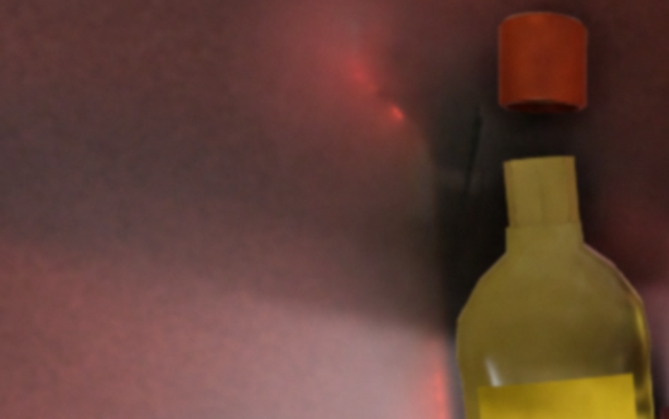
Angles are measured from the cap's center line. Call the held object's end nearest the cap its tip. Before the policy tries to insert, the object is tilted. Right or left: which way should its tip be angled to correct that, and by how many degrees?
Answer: Right, 5 degrees
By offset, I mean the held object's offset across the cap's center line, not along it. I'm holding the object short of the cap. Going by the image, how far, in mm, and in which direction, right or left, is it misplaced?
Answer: 0.9 mm, left
